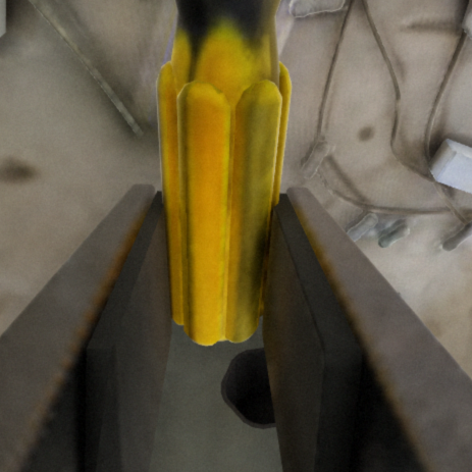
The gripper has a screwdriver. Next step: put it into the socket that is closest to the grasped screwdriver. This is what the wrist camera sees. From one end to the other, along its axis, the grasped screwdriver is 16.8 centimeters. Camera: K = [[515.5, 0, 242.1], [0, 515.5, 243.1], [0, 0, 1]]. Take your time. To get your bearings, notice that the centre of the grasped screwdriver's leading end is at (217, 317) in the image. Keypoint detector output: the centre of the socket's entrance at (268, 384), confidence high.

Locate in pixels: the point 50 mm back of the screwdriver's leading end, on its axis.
(225, 59)
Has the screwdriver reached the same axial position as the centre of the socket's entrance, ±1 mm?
No
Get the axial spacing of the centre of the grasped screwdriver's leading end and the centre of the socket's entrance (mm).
27.1 mm
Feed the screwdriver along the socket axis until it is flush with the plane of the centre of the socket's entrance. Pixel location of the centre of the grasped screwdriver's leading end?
(222, 396)
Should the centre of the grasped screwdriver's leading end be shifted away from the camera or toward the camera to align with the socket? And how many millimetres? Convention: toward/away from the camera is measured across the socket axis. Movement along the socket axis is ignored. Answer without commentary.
Away, 3.0 mm
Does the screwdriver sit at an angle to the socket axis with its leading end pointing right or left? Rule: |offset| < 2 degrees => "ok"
Left
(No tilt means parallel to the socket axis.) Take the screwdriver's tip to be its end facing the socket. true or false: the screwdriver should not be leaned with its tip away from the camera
false
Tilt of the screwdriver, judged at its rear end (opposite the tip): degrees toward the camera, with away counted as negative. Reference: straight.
-2°
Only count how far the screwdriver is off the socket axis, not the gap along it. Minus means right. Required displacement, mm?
-10.8 mm
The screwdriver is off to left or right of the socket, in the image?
Left
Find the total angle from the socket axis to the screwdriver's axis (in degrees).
4 degrees
